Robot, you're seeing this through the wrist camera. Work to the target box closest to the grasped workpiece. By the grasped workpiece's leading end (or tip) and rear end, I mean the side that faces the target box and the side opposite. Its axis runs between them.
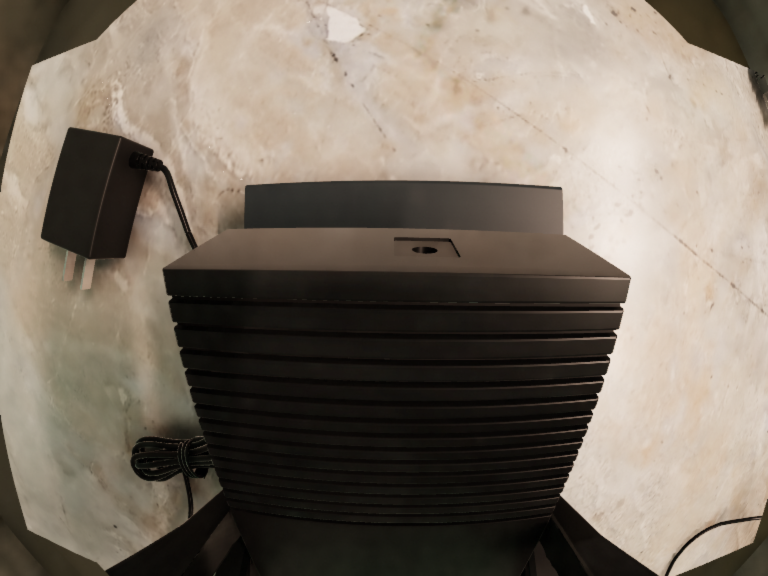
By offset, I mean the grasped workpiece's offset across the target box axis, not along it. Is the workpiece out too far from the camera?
Yes

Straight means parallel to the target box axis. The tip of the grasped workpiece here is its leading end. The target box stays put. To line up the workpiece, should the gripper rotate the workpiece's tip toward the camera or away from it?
Rotate the tip 16° away from the camera.

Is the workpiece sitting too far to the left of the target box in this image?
Yes

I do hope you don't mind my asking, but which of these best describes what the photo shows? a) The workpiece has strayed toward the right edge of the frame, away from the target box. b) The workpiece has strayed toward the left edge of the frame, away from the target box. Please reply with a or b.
b

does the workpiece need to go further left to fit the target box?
no
